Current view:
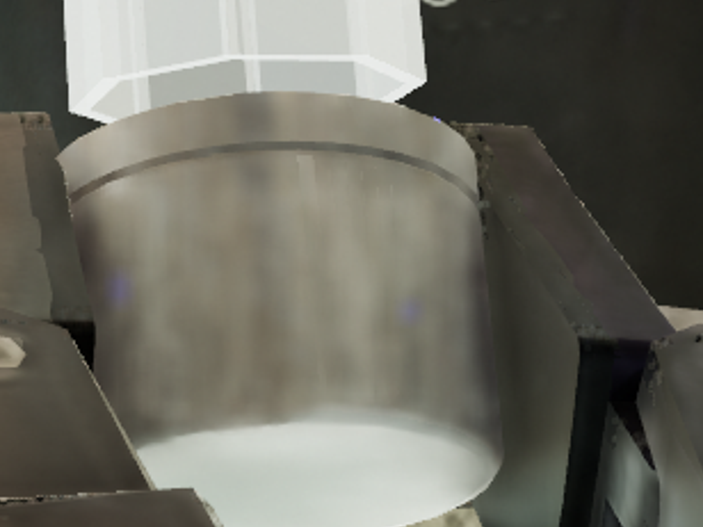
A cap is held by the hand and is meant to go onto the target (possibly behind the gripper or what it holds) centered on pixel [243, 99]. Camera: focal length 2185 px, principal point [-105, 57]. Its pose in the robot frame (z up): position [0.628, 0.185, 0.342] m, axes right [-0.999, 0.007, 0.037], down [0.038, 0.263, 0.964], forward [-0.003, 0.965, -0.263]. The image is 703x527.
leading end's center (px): [253, 180]
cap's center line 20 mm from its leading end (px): [275, 440]
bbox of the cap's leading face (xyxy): [39, 81, 474, 263]
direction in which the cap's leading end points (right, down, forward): [0.00, -0.88, 0.48]
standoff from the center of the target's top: 6.7 mm
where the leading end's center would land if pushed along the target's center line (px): [246, 92]
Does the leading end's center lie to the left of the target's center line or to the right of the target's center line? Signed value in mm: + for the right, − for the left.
0.3
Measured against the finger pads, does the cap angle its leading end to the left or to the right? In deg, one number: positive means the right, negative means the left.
0
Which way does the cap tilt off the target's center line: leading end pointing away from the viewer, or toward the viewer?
away
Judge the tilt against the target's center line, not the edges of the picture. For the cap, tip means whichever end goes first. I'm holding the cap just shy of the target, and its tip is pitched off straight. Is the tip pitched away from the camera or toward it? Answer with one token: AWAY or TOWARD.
AWAY
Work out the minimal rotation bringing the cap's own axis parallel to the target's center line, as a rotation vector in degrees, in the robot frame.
[-13, -2, 0]
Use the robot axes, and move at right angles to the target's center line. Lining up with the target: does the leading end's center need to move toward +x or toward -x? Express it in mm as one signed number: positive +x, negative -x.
0.0
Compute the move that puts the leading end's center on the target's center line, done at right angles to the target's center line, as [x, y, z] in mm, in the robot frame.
[0.0, 2.0, 0.0]
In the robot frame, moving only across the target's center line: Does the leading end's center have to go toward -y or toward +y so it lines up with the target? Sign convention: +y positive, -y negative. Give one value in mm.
2.0
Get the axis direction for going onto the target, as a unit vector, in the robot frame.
[0.00, 0.00, -1.00]
